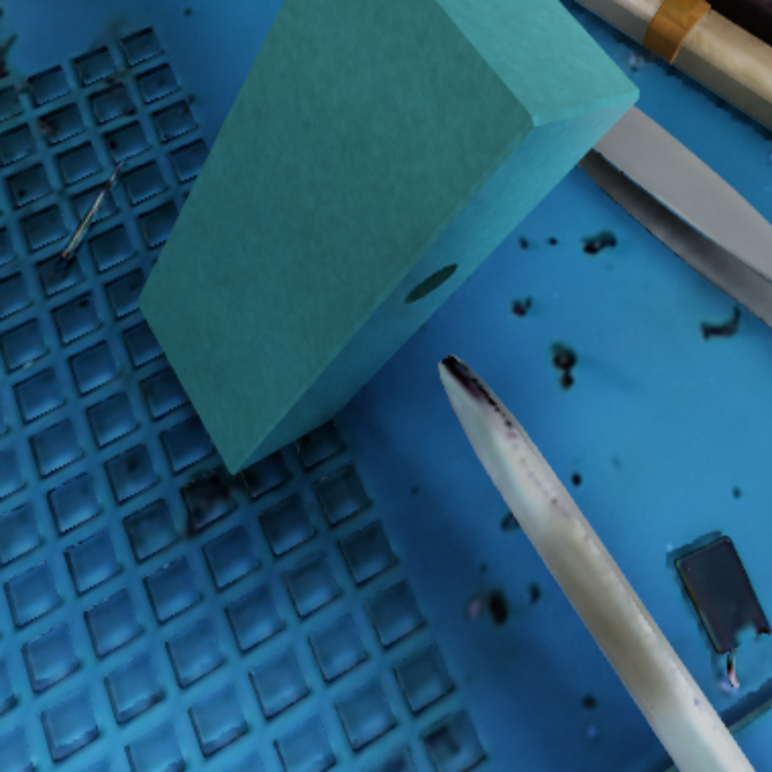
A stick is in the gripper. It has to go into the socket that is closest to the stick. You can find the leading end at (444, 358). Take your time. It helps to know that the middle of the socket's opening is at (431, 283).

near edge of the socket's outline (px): (427, 277)
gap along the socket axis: 6 mm
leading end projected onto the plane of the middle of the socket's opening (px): (414, 314)
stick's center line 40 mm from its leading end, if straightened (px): (689, 714)
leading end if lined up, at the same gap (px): (464, 330)

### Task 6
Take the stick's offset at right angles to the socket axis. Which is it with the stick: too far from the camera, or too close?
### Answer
Too far from the camera, 9 mm.

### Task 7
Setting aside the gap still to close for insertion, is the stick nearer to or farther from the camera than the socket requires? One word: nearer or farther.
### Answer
farther

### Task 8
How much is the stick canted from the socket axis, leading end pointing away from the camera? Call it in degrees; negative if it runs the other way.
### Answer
-7.0

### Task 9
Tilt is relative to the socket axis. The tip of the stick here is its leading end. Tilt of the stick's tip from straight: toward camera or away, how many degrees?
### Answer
Toward, 7.0°

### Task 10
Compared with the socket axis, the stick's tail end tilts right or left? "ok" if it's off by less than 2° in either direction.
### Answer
ok
